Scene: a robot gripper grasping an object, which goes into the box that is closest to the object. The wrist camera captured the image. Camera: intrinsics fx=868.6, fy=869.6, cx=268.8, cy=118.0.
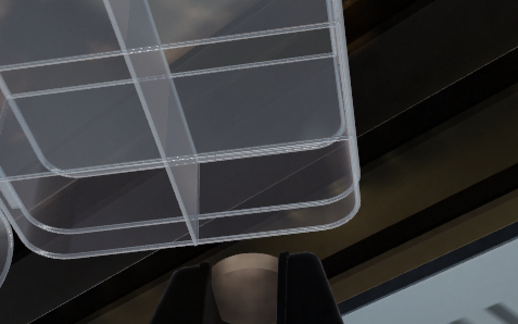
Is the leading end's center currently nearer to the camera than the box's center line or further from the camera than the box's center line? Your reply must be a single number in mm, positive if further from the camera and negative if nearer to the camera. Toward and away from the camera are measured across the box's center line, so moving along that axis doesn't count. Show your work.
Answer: Leading end at (251, 275), box at (244, 97)
Gap along the axis ≈ 30.6 mm
Pushed straight in, it lands at (245, 104)
Its miss has a component of 6.9 px further from the camera
Scale that way ≈ 4.46 px/mm
Offset = 6.9 / 4.46 = 1.5 mm
=> 1.5
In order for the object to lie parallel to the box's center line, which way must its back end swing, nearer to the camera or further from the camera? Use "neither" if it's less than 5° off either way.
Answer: further
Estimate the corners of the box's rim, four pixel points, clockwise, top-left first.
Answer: (128, 54), (334, 26), (348, 135), (166, 158)
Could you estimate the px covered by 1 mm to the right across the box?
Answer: 6.5
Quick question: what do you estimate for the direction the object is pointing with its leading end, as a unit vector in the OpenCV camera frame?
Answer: [-0.03, -0.66, 0.75]
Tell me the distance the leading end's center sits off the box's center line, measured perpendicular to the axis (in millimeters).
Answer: 1.6
